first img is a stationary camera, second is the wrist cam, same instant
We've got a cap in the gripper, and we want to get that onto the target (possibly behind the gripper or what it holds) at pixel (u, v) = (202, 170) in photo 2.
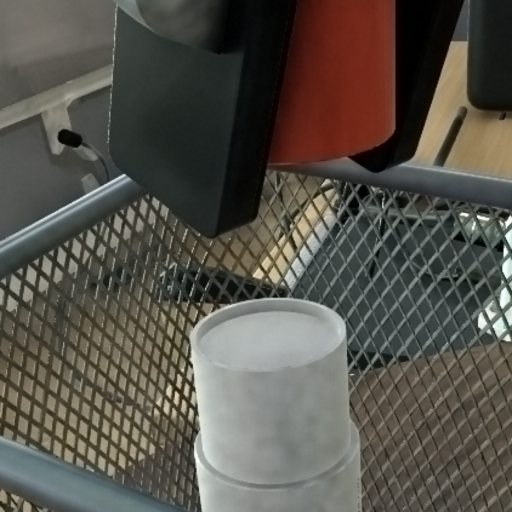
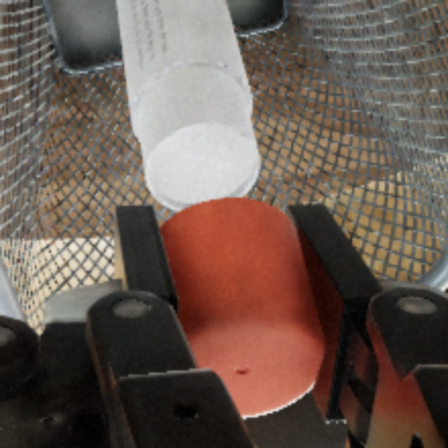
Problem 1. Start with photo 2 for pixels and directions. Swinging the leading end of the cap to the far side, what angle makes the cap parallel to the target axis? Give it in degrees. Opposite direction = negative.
-1

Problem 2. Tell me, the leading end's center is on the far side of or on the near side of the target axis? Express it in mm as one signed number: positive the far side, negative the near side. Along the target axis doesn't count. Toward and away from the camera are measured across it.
-6.2

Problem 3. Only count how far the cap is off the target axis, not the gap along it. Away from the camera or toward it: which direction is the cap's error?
Toward the camera.

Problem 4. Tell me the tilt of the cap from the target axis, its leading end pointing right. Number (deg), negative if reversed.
1
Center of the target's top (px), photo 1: [267, 331]
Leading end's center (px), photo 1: [289, 132]
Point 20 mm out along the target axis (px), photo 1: [257, 204]
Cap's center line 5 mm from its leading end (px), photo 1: [288, 93]
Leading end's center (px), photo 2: [222, 255]
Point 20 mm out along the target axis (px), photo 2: [215, 238]
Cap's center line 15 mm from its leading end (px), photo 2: [233, 319]
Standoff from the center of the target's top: 30.7 mm
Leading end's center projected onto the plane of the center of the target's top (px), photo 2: [200, 146]
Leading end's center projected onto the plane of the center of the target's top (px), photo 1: [302, 341]

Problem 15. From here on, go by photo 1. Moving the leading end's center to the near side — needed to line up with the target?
No
